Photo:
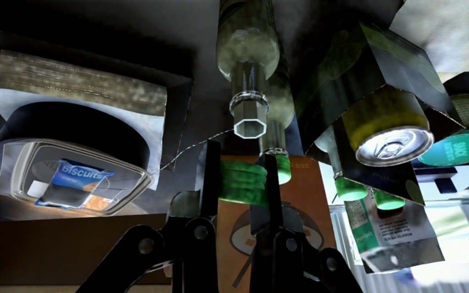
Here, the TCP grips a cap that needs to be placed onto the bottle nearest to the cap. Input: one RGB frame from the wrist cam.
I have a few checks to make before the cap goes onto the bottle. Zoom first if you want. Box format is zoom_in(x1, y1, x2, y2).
zoom_in(130, 10, 340, 220)
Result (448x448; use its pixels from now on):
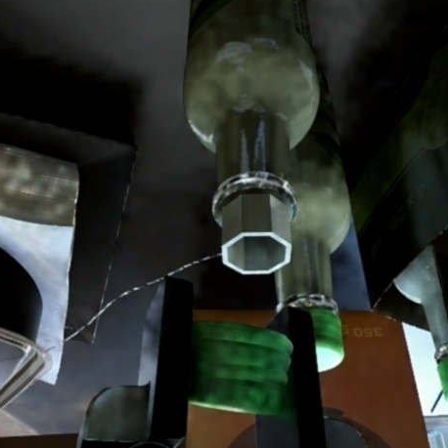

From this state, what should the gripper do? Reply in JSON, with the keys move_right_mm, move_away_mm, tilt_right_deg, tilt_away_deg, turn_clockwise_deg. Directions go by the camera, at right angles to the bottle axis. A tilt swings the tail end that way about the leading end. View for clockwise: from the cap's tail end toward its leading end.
{"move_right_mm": 5.4, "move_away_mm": 13.0, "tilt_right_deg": 9, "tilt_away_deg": -19, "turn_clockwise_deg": 0}

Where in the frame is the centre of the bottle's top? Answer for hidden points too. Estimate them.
(256,254)

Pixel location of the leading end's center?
(237,331)

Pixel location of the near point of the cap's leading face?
(232,320)

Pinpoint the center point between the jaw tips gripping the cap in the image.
(227,311)

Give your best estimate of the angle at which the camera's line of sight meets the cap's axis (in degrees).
81°

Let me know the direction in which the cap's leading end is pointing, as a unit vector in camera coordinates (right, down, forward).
[0.15, -0.96, 0.23]

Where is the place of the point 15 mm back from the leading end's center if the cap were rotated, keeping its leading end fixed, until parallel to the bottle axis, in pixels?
(237,393)

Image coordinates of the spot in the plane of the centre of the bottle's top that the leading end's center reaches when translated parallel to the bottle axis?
(236,224)
